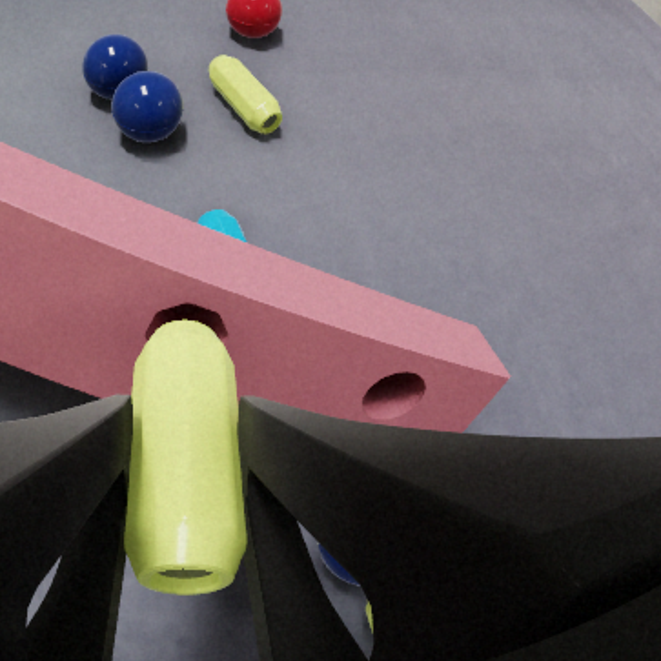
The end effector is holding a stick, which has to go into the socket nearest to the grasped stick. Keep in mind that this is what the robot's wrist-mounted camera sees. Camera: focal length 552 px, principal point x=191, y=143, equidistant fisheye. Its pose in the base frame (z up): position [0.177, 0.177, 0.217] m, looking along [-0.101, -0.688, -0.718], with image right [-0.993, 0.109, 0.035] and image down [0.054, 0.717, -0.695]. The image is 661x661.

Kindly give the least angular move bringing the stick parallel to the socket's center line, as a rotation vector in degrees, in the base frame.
[5, 0, 0]
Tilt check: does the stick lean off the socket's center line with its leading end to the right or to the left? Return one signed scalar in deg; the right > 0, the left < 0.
0
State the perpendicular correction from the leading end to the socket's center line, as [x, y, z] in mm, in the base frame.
[-0.3, 5.0, -9.8]
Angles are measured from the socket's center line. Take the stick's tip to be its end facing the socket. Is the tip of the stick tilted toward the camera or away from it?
toward
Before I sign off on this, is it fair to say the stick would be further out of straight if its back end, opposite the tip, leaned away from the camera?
Yes
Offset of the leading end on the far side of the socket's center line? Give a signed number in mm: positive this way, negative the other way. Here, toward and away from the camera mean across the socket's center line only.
-11.0
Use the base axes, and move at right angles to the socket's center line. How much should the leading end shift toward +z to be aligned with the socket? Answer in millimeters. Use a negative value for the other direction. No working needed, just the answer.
-9.8
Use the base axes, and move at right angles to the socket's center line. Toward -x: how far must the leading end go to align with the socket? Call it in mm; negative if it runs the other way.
0.3
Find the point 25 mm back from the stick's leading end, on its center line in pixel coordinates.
x=184, y=442
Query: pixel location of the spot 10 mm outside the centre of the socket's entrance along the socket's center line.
x=187, y=364
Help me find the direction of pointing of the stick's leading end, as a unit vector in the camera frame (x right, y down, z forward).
[-0.01, -0.40, 0.91]
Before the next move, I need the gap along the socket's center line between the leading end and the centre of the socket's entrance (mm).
15.8
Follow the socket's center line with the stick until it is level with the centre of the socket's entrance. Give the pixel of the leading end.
x=184, y=299
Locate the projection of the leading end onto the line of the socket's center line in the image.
x=187, y=381
